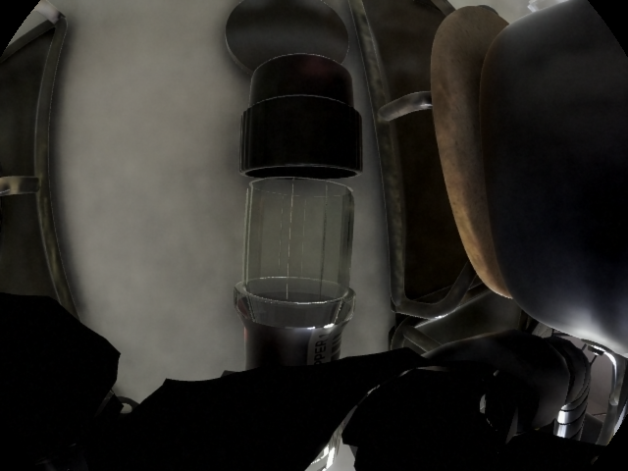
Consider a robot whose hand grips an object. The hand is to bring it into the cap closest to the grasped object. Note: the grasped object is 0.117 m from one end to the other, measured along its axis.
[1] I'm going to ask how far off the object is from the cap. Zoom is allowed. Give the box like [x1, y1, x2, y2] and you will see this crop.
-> [130, 90, 450, 410]
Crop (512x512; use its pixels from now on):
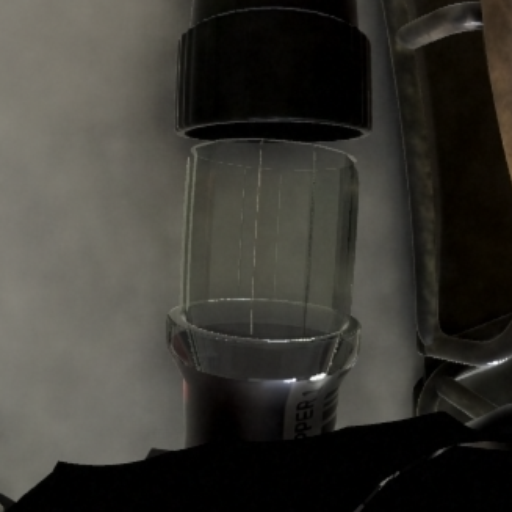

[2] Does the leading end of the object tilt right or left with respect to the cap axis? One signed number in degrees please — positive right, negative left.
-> +4

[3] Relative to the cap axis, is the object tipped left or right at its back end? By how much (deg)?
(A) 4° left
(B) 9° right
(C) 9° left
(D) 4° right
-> A

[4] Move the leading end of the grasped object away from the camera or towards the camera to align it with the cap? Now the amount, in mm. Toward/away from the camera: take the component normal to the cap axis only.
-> Unclear from this view: somewhere between 11.0 mm towards and 2.0 mm away. I'd look again from closer, or from another side.

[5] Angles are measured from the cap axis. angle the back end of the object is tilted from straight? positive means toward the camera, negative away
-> +7°

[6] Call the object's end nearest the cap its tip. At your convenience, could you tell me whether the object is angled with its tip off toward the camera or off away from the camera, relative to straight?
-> Away

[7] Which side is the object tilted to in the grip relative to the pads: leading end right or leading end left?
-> Left
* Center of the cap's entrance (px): [273, 134]
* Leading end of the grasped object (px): [273, 156]
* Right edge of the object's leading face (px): [356, 162]
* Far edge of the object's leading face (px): [273, 168]
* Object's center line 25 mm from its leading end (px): [266, 271]
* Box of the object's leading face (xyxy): [190, 137, 357, 169]
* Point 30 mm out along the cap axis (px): [273, 268]
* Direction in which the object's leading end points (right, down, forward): [0.06, -1.00, -0.01]
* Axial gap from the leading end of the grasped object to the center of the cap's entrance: 5.0 mm
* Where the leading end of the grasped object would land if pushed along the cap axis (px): [273, 133]
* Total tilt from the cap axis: 7°
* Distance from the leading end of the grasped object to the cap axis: 0.4 mm
